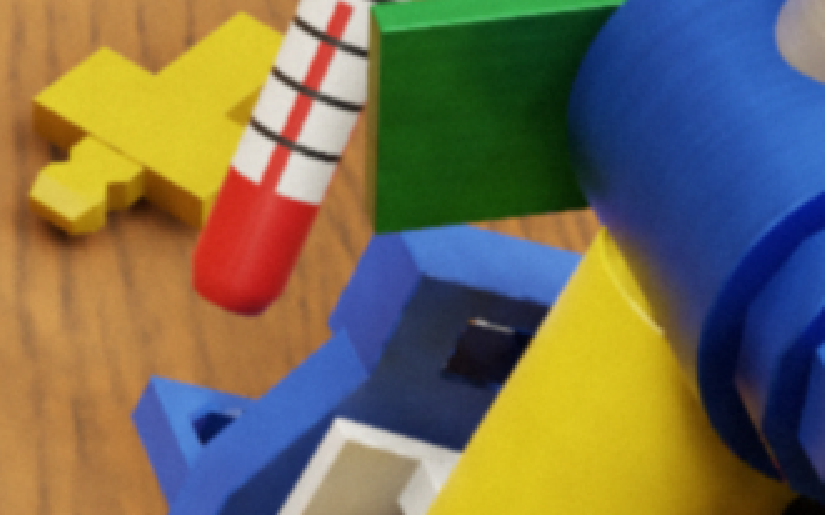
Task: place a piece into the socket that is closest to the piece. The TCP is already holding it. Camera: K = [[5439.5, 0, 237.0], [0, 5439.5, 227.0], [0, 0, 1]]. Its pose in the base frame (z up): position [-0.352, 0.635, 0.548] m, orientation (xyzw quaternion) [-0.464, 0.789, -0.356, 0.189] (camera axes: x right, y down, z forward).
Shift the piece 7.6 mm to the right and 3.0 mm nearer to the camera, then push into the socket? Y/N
No. Swing the piece's tail end 4.9 deg to the right and 12.6 deg nearer to the camera, pivoting on its leading end. Then make that move, and push it straight in.
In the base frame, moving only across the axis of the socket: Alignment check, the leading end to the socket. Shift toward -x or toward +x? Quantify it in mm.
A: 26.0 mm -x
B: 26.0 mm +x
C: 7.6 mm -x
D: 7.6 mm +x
C
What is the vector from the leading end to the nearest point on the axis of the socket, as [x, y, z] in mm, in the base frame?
[-7.6, -2.7, -1.4]
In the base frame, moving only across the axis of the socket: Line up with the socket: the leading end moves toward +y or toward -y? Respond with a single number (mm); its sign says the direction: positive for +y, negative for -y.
-2.7
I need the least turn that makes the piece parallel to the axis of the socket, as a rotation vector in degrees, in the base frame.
[-6, -11, -6]
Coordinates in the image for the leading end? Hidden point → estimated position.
(225, 302)
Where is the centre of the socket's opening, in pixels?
(246, 442)
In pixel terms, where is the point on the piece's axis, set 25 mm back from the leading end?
(334, 50)
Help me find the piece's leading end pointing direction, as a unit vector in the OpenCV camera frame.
[-0.39, 0.90, 0.21]
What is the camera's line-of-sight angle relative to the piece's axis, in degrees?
77.0 deg
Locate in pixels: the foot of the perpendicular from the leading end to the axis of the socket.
(293, 355)
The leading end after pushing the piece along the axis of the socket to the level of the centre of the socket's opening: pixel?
(179, 388)
